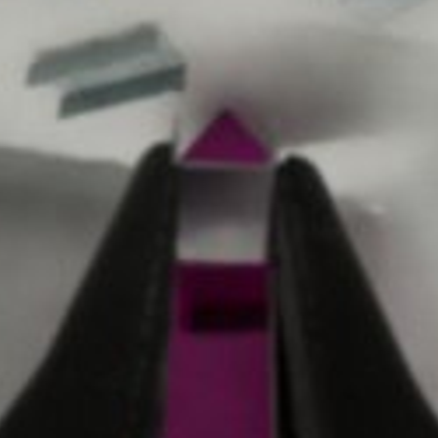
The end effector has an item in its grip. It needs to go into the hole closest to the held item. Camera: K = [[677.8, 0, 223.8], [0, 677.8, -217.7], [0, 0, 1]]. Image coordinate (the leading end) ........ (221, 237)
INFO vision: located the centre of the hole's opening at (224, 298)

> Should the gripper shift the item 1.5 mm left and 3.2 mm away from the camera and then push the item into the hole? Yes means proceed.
No. Swing the item's back end 5.2° left and 2.4° away from the camera, pivoting on its leading end. Then make that move, and push it straight in.
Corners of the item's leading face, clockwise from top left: (179, 213), (265, 215), (266, 262), (176, 260)
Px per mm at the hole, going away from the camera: 6.6
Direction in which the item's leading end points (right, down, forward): [-0.02, 0.81, 0.59]
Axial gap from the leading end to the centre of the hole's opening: 32.3 mm
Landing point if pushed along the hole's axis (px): (236, 317)
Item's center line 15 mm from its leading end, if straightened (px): (212, 189)
